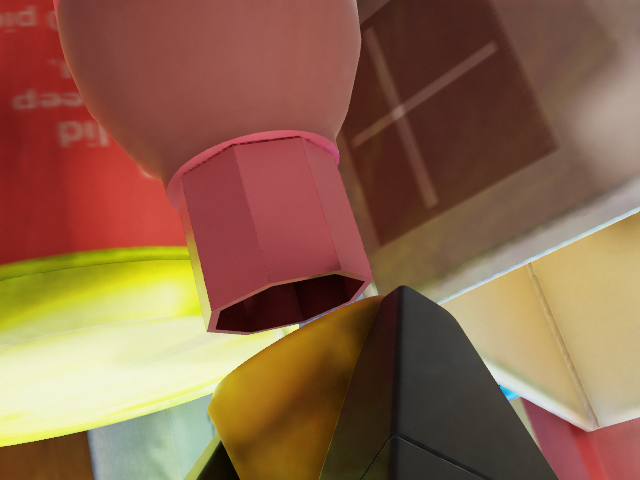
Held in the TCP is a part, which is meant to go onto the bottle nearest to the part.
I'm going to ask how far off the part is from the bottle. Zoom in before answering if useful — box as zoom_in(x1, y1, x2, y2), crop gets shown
zoom_in(130, 100, 480, 450)
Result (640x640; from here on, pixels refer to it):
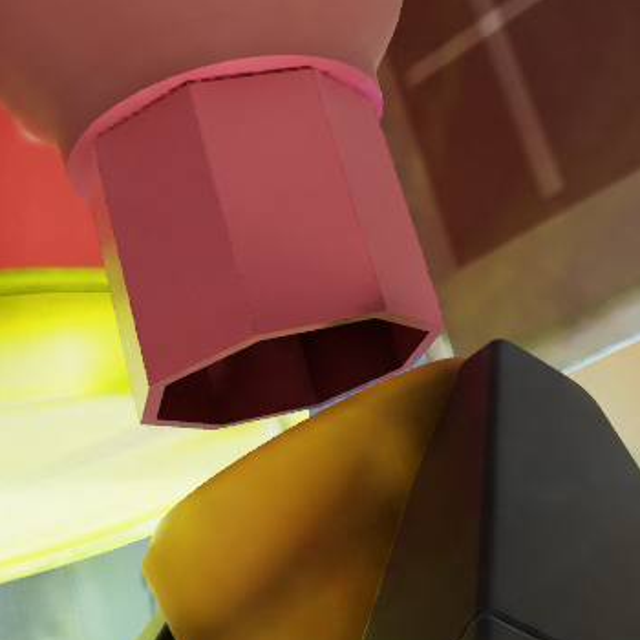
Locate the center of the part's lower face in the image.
(316, 449)
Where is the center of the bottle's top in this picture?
(292, 376)
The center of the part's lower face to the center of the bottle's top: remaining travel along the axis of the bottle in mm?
8 mm
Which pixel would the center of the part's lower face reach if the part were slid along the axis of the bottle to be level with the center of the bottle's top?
(292, 364)
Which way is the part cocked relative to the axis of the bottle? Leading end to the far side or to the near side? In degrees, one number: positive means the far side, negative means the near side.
-3
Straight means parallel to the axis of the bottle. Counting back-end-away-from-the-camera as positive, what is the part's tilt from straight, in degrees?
3 degrees
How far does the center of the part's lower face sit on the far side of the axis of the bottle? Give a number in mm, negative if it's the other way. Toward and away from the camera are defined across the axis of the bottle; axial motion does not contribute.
-4
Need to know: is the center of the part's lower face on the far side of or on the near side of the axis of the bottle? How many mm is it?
4 mm to the near side
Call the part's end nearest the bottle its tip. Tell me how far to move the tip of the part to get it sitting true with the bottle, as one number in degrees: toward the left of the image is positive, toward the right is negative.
-13°
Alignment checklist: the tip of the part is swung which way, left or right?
left
